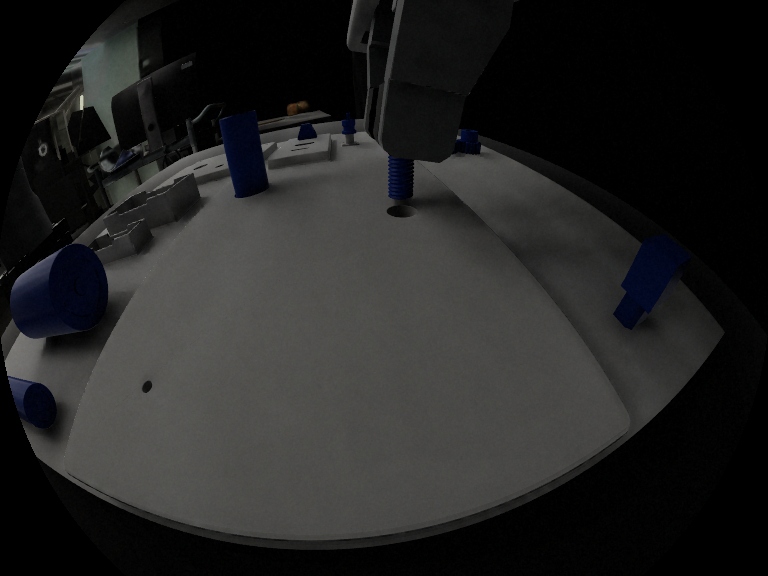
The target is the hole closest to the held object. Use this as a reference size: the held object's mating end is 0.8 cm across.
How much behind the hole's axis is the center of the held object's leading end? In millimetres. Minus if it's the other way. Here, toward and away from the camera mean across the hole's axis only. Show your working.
Bottom at [400, 195], hole at [402, 210]
Gap along the axis ≈ 2.1 mm
Pushed straight in, it lands at [400, 201]
Its miss has a component of 9.1 px away from the viewer
Scale that way ≈ 1.23 px/mm
Offset = 9.1 / 1.23 = 7.4 mm
Final answer: +7.4

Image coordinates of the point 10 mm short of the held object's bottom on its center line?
[401, 166]

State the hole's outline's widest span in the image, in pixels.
30 px

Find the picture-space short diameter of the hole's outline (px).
12 px

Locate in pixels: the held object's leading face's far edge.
[400, 191]

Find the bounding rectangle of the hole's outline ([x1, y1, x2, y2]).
[387, 205, 416, 217]

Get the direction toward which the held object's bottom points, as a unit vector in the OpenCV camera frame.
[0.01, 0.77, 0.64]

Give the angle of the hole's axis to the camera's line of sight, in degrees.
66°
